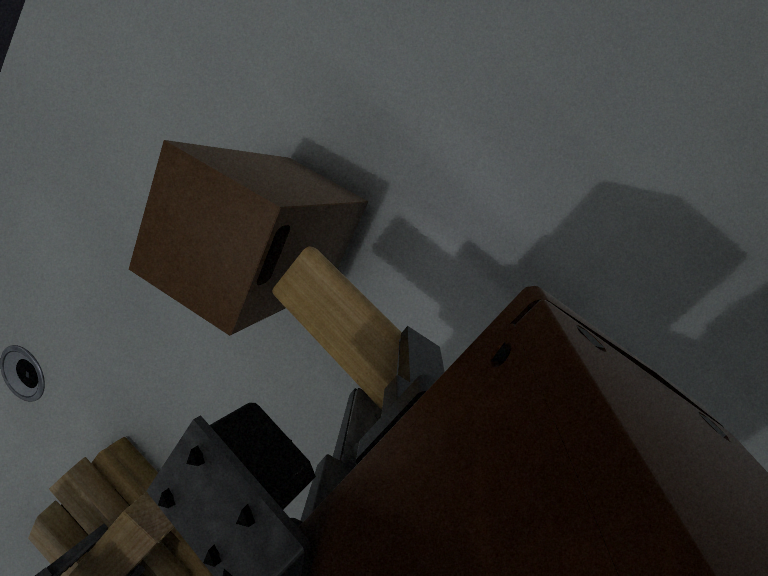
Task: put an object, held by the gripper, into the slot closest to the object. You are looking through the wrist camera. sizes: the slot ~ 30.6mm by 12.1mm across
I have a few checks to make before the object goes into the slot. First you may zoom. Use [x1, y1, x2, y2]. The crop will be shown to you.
[210, 180, 460, 430]
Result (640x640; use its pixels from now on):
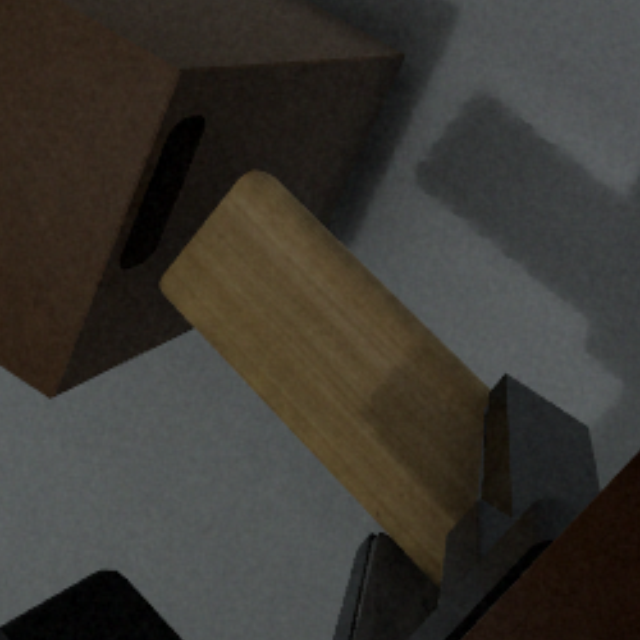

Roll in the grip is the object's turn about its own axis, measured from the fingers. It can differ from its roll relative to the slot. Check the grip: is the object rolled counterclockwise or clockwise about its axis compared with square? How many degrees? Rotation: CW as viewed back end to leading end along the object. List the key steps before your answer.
Across its leading end, its midline runs from [165, 287] to [259, 167]
Square in the fingers, that would run from [173, 286] to [251, 167]
So it's rolled about 10° clockwise
=> clockwise, 10°

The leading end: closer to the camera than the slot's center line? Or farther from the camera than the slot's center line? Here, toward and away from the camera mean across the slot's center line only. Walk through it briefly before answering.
Leading end at [211, 228], slot at [162, 193]
Gap along the axis ≈ 10.1 mm
Pushed straight in, it lands at [165, 200]
Its miss has a component of 6.3 px farther from the camera
Scale that way ≈ 2.37 px/mm
Offset = 6.3 / 2.37 = 2.7 mm
=> farther

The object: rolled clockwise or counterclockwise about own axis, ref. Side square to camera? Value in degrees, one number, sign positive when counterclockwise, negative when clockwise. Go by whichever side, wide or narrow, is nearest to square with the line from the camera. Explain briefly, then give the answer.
Across its leading end, its midline runs from [165, 287] to [259, 167]
Square to the camera, that would run from [152, 284] to [269, 174]
So it's rolled about 19° counterclockwise
=> 19

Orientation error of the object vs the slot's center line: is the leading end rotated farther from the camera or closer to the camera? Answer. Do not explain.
farther

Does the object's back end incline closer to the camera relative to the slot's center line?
yes

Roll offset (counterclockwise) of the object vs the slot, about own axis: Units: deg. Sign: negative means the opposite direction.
-10

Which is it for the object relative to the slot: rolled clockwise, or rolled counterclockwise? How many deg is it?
clockwise, 10°

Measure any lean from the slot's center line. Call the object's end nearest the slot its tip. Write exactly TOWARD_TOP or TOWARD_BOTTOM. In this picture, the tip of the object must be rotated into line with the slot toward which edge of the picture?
TOWARD_BOTTOM

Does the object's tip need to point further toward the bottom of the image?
Yes
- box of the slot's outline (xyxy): [120, 115, 204, 268]
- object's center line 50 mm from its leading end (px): [406, 428]
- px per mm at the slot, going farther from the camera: 2.4
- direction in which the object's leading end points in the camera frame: [-0.70, -0.67, 0.26]
